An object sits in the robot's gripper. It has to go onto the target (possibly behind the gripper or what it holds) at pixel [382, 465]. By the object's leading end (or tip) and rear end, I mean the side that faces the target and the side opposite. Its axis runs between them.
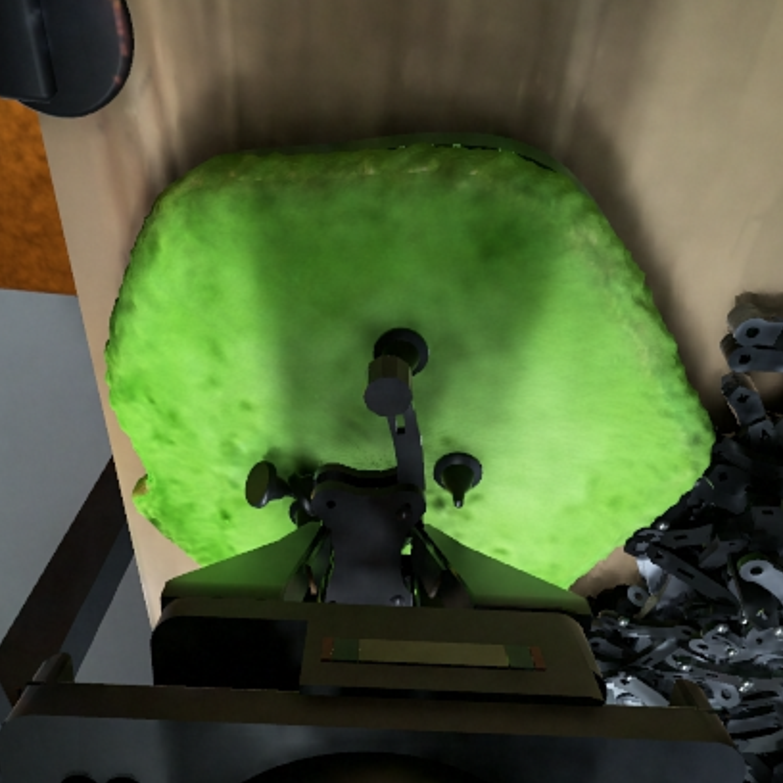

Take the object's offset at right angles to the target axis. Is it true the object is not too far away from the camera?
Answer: Yes
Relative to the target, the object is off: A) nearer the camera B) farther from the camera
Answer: A
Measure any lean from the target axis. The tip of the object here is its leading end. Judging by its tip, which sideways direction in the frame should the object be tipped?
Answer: Right
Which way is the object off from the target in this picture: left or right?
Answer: left
